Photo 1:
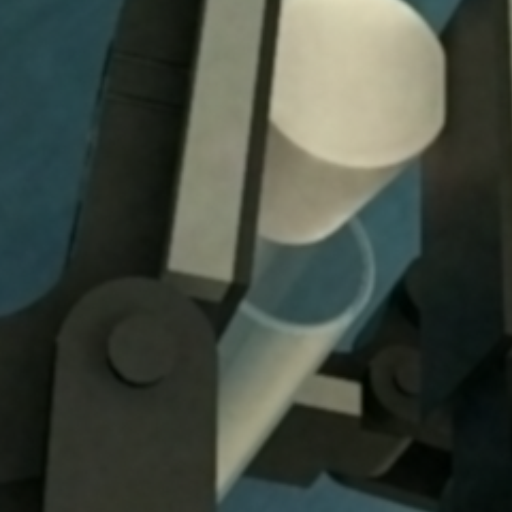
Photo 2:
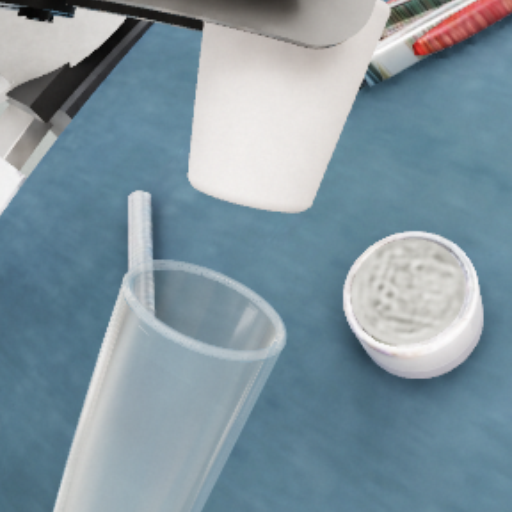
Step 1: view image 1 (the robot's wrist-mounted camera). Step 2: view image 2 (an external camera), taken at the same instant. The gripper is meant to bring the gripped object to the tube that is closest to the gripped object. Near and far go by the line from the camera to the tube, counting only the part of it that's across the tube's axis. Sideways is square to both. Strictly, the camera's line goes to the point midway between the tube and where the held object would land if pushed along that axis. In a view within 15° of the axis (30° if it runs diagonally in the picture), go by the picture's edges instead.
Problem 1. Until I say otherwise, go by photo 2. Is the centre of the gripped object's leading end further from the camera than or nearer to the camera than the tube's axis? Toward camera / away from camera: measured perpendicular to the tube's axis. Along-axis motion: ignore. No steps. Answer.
Further
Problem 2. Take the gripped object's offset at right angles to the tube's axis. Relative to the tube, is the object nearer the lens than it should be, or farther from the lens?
Farther
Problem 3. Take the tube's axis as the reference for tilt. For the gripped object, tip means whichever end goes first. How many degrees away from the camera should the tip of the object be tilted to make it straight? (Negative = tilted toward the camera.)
5°
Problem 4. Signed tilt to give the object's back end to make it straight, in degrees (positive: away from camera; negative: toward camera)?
-5°
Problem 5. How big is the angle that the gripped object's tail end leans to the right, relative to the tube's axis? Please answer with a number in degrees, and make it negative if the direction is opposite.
-10
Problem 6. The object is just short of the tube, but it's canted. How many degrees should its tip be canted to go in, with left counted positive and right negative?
+10°
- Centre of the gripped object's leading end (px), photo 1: [286, 180]
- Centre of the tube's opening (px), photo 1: [291, 247]
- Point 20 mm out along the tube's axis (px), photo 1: [353, 150]
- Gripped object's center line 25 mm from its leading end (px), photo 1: [348, 73]
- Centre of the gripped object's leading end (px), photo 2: [248, 194]
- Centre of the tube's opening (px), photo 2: [207, 302]
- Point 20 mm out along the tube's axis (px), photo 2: [274, 151]
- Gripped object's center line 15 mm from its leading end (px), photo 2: [278, 74]
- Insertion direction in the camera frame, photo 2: [-0.40, 0.77, 0.50]
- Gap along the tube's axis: 12.9 mm
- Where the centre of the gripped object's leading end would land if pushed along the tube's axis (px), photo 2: [209, 284]
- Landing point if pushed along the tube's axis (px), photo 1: [249, 241]
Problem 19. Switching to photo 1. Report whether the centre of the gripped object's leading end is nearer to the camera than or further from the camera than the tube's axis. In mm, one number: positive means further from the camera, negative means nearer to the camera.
-2.6
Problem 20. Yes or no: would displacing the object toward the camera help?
No
